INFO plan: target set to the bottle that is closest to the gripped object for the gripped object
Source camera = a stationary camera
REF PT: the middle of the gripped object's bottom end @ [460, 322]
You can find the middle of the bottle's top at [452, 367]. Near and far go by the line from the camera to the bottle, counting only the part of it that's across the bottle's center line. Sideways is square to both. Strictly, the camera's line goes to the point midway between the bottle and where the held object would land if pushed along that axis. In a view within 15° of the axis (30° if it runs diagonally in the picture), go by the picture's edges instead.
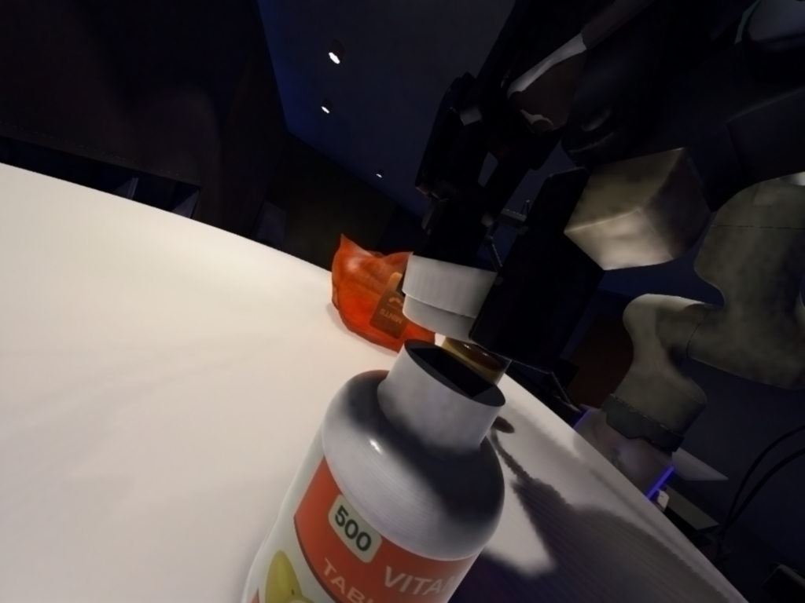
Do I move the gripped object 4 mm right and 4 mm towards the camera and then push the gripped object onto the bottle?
No. Swing the gripped object's upper end 13° right and 8° away from the camera, pivoting on its bottom. Then make that move, and slide it straight on.

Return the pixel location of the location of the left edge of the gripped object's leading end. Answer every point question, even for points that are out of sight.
[406, 306]

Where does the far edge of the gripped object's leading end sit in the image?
[465, 312]

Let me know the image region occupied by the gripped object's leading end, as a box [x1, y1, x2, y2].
[402, 305, 523, 348]

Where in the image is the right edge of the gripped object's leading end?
[523, 340]

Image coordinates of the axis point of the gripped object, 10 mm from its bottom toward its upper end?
[468, 291]

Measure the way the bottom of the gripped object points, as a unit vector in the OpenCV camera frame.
[-0.20, 0.96, 0.20]

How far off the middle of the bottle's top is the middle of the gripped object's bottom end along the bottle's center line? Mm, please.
12 mm

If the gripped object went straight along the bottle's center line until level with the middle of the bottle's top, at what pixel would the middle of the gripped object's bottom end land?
[441, 356]
